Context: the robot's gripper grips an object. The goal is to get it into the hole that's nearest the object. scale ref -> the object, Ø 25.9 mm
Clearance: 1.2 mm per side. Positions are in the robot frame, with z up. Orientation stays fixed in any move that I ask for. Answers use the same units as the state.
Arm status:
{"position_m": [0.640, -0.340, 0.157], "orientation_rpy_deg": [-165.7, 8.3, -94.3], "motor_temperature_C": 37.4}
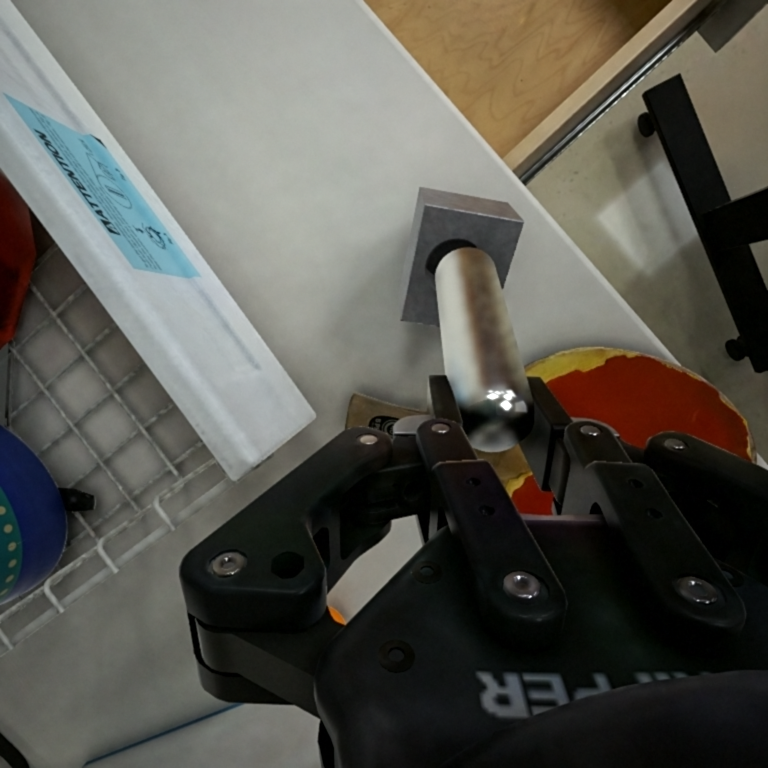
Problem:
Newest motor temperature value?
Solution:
37.4 C

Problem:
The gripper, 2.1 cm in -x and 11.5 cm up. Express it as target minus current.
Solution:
[-0.021, 0.000, 0.115]
